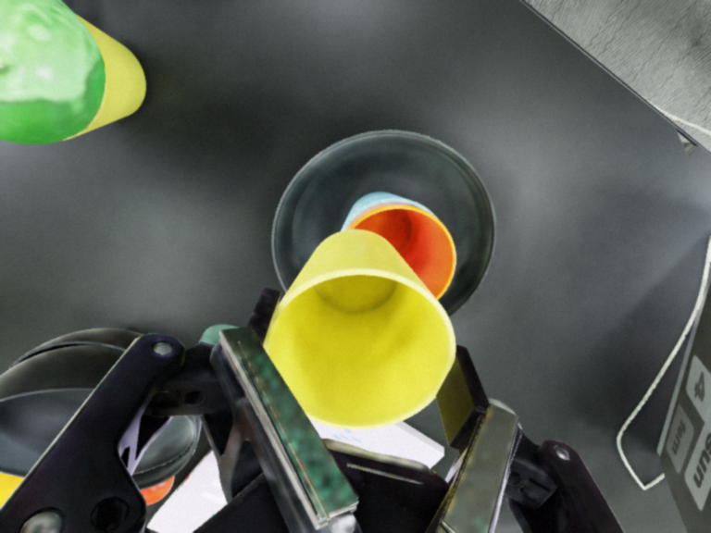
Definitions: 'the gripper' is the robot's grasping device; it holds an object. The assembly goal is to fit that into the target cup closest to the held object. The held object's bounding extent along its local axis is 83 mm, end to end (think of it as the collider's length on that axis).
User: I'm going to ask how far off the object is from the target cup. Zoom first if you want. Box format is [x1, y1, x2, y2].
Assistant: [180, 80, 540, 440]
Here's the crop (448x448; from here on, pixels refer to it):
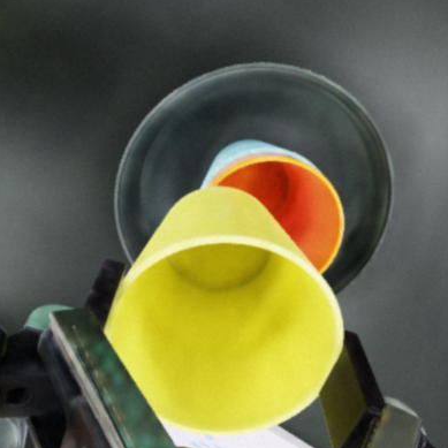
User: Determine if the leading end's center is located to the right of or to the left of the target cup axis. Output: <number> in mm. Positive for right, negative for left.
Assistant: -25.4
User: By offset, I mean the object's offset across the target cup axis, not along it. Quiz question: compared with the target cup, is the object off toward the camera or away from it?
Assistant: Toward it
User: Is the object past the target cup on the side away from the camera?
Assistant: No
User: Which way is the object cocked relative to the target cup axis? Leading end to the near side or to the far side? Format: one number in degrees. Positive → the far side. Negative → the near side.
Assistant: -1
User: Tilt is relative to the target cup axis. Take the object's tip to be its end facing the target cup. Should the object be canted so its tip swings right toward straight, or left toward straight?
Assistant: Left
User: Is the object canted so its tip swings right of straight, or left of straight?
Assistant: Right
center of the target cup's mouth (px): (269, 230)
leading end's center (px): (218, 240)
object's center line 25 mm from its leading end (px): (219, 264)
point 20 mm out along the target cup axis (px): (275, 246)
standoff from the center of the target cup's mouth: 17.9 mm
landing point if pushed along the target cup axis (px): (216, 226)
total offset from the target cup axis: 27.3 mm
